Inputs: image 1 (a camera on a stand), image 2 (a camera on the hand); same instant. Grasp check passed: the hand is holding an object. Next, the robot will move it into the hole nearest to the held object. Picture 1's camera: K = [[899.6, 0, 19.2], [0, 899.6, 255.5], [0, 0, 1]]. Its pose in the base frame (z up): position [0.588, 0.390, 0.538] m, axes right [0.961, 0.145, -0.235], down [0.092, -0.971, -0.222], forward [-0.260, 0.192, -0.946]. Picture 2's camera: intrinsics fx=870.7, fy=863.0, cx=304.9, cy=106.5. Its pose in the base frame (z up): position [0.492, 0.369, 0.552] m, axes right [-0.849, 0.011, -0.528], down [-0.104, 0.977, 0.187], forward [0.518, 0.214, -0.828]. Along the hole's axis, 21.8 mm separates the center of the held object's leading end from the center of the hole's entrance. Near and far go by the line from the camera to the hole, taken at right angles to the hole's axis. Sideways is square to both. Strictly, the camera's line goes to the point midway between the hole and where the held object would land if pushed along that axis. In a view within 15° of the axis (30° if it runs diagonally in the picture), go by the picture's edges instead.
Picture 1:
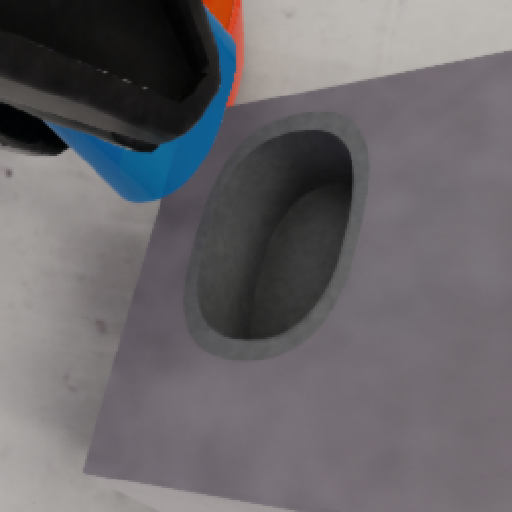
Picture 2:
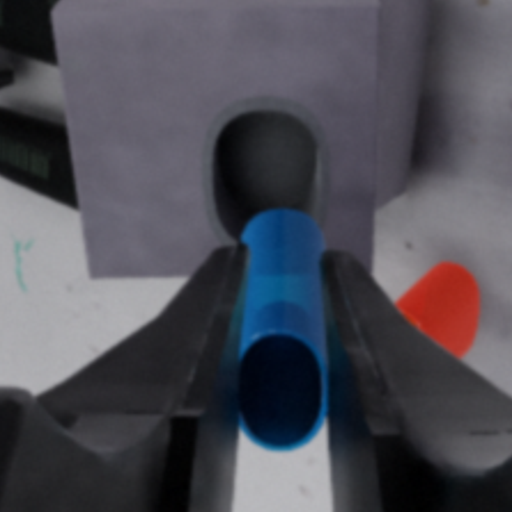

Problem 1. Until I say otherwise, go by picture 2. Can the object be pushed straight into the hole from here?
Not yet. Swing the object's tail end 2.2° to the near side, pivoting on its leading end. Shift the object 3 mm left and 6 mm to the near side. Then slide it straight in.
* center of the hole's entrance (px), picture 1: (272, 230)
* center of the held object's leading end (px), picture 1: (174, 114)
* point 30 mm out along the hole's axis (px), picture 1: (145, 112)
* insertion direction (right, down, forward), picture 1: [0.67, 0.45, 0.59]
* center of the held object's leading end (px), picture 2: (283, 268)
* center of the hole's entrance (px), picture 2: (266, 182)
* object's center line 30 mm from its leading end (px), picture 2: (280, 390)
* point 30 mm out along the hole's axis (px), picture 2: (263, 269)
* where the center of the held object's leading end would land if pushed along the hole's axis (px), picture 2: (282, 205)
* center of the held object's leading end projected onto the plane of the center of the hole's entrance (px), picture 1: (261, 197)
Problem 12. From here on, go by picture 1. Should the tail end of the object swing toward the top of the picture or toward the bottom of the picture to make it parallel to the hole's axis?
down
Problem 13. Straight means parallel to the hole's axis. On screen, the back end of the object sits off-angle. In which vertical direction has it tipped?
Up
